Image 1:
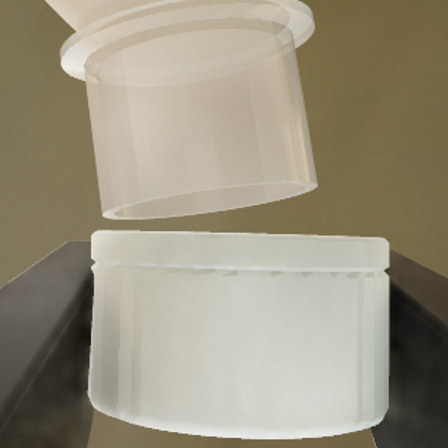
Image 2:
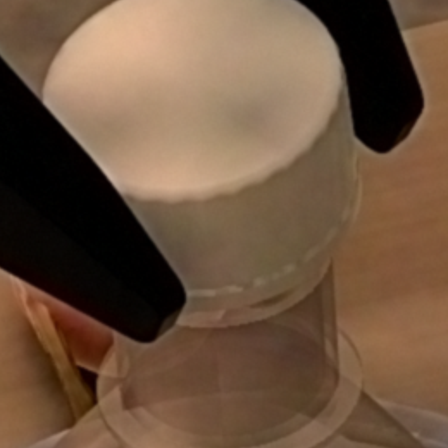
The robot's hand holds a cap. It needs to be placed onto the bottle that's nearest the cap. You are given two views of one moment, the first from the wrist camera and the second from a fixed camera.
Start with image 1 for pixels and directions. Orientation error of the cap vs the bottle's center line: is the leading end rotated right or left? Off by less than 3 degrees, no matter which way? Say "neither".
right
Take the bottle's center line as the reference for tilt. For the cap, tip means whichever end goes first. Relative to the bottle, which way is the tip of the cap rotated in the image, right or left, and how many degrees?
Right, 9 degrees
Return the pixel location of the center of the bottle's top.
[209, 202]
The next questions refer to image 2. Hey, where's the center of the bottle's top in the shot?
[218, 252]
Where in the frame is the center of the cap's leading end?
[213, 201]
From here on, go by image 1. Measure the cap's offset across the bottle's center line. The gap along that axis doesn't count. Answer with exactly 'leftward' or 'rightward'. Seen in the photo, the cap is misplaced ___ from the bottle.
rightward
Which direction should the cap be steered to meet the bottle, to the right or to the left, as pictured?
It should be steered to the left.
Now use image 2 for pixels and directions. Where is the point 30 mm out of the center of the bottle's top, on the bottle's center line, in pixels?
[196, 28]
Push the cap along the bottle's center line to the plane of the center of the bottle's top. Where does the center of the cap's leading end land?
[216, 231]
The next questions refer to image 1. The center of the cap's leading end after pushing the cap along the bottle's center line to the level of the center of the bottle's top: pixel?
[231, 196]
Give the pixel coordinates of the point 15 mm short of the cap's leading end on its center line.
[235, 371]
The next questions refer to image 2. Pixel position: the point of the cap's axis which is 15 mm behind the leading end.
[194, 106]
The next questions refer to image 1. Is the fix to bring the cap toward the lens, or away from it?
Away from the lens, 2.6 mm.
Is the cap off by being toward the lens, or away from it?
Toward the lens, 2.6 mm.
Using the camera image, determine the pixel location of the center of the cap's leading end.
[237, 234]
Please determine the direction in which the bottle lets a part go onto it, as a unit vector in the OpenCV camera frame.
[-0.12, -0.98, 0.16]
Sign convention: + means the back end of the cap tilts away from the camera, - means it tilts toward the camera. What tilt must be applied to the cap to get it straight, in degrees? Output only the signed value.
-4
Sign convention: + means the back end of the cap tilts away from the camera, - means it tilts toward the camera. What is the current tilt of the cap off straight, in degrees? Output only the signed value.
+4
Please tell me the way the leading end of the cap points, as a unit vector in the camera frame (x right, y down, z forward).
[0.03, -1.00, 0.08]
